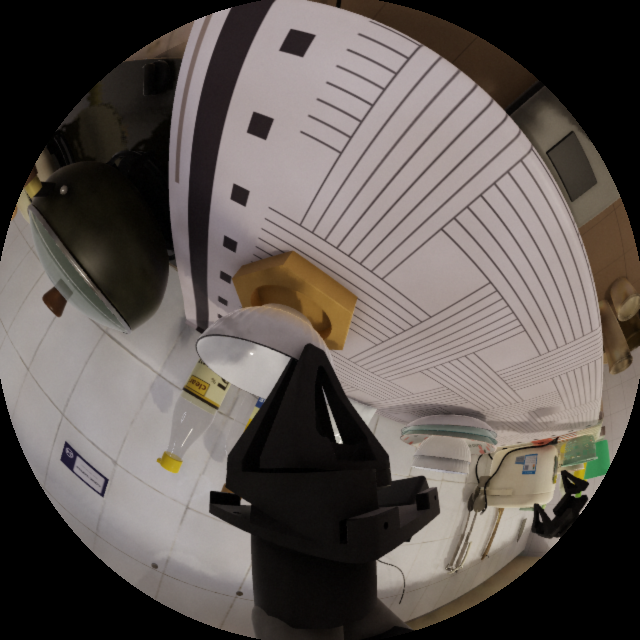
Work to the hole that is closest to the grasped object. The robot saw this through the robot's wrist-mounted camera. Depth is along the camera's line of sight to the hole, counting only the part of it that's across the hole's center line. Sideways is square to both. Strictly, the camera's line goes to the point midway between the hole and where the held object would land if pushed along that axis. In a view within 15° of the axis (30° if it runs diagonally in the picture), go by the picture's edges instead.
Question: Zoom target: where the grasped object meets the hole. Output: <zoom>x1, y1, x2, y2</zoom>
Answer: <zoom>180, 230, 360, 410</zoom>
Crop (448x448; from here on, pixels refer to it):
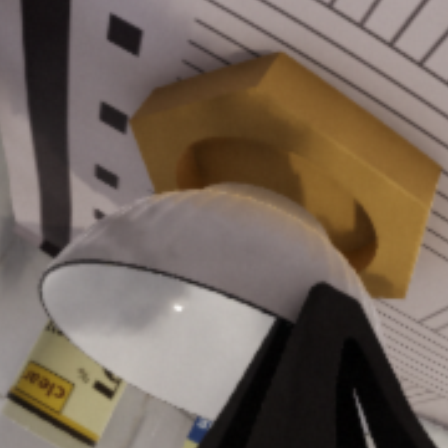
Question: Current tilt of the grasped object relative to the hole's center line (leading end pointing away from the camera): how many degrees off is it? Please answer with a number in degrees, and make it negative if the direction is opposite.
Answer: 5
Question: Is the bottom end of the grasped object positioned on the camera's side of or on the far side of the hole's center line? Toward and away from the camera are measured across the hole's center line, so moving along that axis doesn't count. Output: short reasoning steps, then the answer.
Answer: Leading end at (258, 235), hole at (271, 216)
Gap along the axis ≈ 12.5 mm
Pushed straight in, it lands at (272, 208)
Its miss has a component of 7.0 px towards the camera
Scale that way ≈ 1.35 px/mm
Offset = 7.0 / 1.35 = 5.2 mm
Final answer: Camera's side
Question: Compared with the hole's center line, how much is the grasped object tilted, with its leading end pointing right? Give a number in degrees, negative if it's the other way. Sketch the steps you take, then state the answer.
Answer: Leading end at (258, 235)
50 mm back along its center line: (210, 358)
If it were straight, that would be at (197, 357)
The difference has a component of 11.8 px right
At about 3.14 px/mm, that's 11.8 / 3.14 = 3.8 mm
Its tail end leans asin(3.8 / 50) = 4° that way, so its leading end points left
Final answer: -4
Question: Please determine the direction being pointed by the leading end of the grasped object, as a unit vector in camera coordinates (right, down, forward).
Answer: [0.22, -0.76, 0.60]
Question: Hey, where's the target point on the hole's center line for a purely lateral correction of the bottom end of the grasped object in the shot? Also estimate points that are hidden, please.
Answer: (258, 242)
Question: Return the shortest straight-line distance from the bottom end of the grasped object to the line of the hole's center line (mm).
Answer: 5.4 mm
